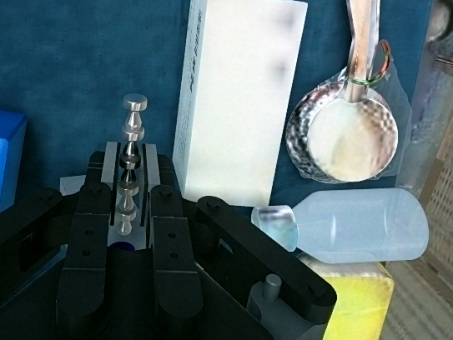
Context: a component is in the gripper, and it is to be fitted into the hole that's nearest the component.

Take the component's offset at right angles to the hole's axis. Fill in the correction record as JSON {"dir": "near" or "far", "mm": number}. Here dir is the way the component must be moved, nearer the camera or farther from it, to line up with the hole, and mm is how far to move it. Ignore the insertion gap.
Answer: {"dir": "far", "mm": 4}
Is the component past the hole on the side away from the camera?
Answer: No
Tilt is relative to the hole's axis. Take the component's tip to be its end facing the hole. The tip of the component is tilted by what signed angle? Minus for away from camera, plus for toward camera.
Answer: -8°
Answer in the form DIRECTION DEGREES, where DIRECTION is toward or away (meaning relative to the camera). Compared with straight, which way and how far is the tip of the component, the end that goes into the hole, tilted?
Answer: away 8
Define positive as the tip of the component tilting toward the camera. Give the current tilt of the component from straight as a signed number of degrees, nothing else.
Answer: -8
